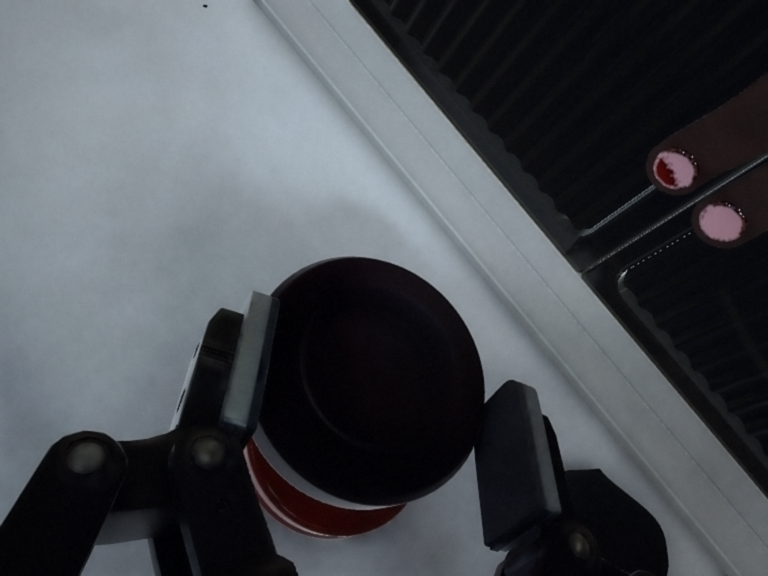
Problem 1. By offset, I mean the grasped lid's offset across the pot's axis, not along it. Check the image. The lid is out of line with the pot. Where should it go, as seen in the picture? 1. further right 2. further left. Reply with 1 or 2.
1

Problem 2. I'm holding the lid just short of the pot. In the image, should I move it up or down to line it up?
down

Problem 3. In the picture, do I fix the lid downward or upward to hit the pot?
Fix it downward in the picture.
